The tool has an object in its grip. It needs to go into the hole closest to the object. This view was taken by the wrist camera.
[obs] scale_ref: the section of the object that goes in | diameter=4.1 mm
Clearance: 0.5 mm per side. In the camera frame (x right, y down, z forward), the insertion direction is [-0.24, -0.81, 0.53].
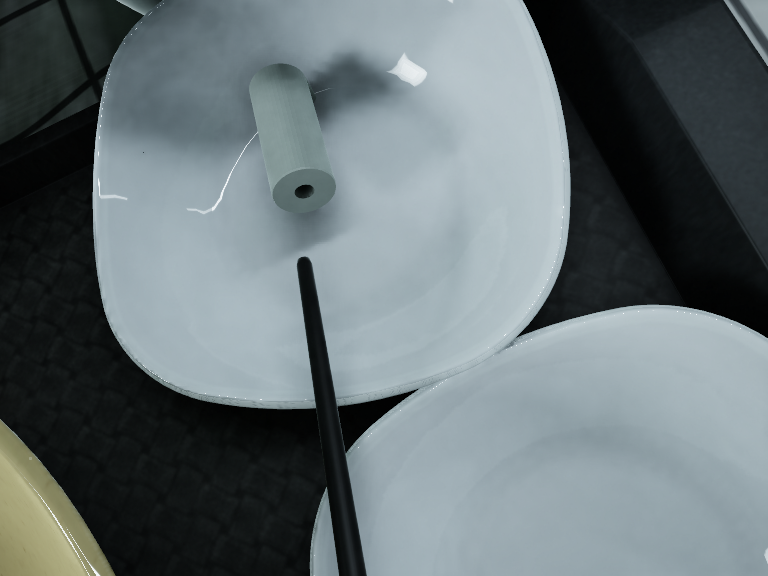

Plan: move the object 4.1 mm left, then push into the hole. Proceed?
No. That move goes the wrong way. Tilt the object's rear end 4° right and 3° closer to the camera, pivoting on its leading end. Move the object 4.1 mm right. Then slide it straight in.
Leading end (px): [303, 258]
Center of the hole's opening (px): [304, 191]
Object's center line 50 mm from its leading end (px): [335, 461]
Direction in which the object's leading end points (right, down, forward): [-0.19, -0.85, 0.50]
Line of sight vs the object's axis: 57°
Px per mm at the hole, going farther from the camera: 2.6
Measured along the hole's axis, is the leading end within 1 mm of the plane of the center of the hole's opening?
No
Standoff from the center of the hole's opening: 20.7 mm
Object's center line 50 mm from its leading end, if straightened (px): [348, 454]
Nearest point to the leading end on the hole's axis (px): [320, 255]
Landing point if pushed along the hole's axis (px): [288, 194]
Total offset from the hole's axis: 4.2 mm
